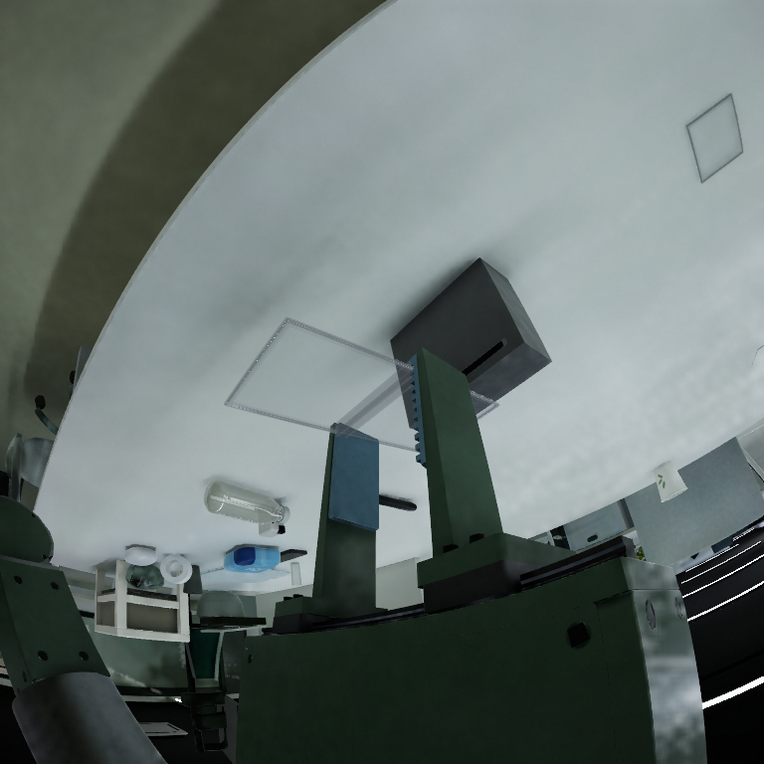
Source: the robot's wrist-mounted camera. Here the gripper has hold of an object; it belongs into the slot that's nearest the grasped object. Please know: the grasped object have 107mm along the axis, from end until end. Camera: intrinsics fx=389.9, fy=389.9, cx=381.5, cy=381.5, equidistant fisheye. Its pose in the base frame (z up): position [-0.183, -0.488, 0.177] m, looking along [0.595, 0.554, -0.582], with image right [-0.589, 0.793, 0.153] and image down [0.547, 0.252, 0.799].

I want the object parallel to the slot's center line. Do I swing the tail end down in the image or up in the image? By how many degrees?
Up, 0.5°

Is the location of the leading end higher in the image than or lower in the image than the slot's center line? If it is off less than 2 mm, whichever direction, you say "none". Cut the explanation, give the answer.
Lower

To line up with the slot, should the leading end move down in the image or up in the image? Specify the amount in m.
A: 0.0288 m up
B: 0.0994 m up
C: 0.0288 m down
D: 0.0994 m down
A

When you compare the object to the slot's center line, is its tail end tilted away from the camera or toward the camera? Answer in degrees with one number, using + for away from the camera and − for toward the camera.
-1.5

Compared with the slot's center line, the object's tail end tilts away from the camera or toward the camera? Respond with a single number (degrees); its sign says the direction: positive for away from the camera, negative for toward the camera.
-1.5

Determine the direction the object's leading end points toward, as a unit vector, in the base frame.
[0.05, 1.00, -0.02]

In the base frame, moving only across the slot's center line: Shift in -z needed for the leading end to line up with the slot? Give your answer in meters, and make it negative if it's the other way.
0.0316

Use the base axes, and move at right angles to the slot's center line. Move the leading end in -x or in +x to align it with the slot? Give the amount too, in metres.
-x, 0.0100 m

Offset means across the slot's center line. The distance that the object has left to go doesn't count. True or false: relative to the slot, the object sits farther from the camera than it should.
False

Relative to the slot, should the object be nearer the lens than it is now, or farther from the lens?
Farther

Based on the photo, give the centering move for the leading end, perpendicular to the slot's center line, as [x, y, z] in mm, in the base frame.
[-10.0, 0.4, -31.6]
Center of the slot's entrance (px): (465, 372)
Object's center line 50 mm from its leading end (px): (382, 409)
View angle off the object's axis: 40.4°
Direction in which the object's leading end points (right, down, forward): [0.76, 0.26, 0.60]
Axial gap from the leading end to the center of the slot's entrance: 0.0062 m
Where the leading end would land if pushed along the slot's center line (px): (467, 433)
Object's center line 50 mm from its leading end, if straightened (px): (380, 407)
